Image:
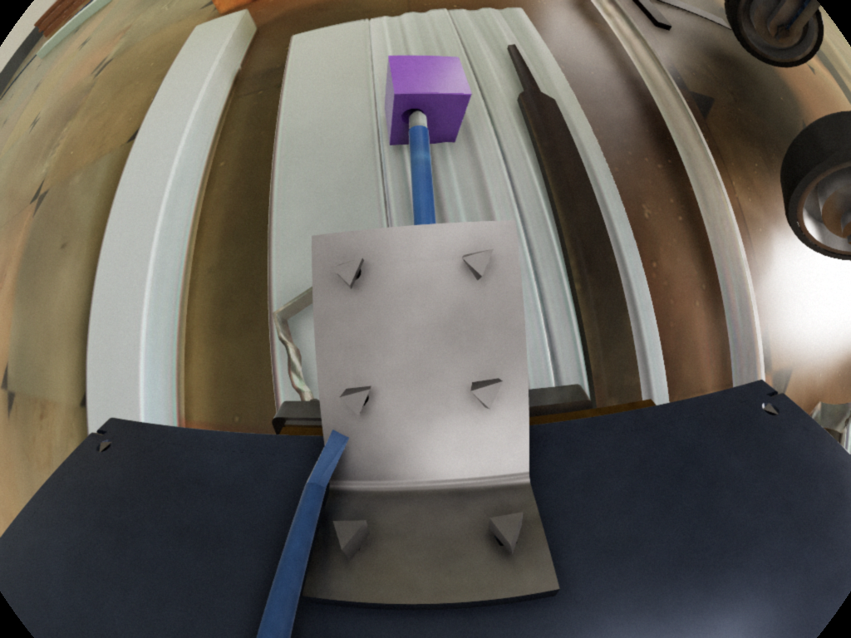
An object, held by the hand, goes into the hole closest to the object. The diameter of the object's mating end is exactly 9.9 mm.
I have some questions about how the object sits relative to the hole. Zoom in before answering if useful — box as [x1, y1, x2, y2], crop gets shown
[370, 70, 470, 170]
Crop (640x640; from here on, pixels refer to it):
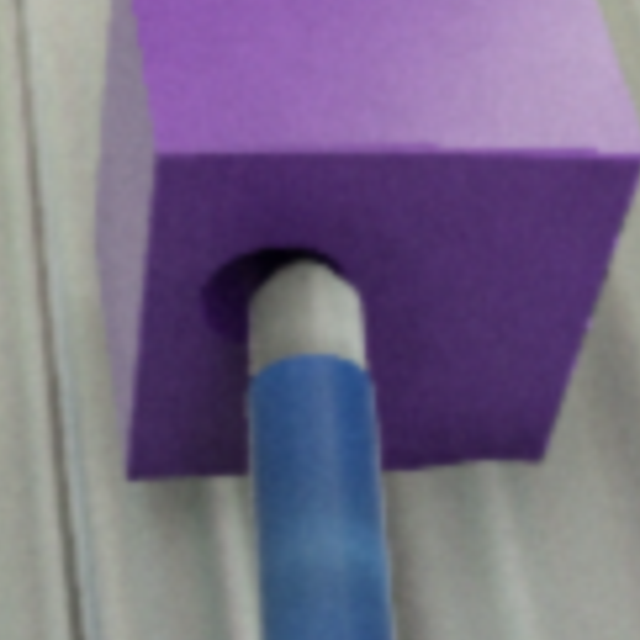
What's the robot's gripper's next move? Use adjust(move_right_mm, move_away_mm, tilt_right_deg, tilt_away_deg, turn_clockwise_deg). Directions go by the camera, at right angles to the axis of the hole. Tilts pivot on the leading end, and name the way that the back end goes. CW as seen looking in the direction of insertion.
adjust(-2.5, 4.2, 5, -3, 0)
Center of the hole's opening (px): (275, 297)
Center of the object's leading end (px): (302, 280)
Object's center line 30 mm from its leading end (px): (323, 574)
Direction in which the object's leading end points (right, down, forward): [-0.06, -0.99, 0.11]
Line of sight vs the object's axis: 50°
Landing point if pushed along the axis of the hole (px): (298, 259)
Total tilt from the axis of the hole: 6°
